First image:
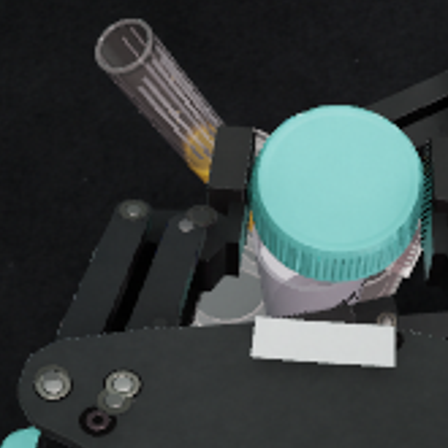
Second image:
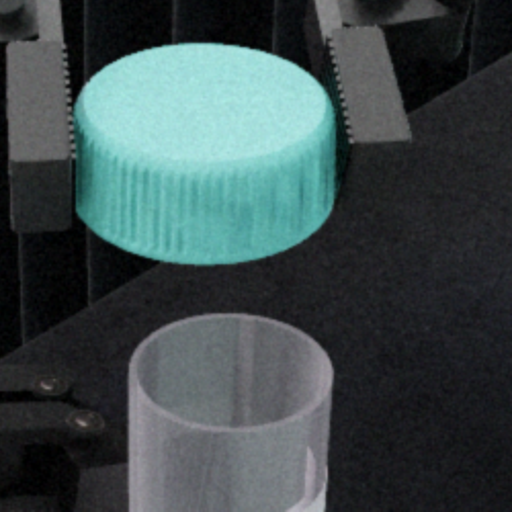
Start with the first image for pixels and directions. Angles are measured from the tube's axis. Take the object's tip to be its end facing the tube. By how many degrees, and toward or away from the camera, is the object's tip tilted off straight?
3 degrees, toward the camera.
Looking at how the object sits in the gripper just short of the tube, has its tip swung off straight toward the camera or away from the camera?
Its tip has swung 3° toward the camera.
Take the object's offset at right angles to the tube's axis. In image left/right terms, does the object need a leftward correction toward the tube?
Yes
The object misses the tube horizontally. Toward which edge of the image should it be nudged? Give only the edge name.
left
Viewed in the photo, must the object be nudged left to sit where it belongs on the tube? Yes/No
Yes
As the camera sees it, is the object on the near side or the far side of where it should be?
the near side
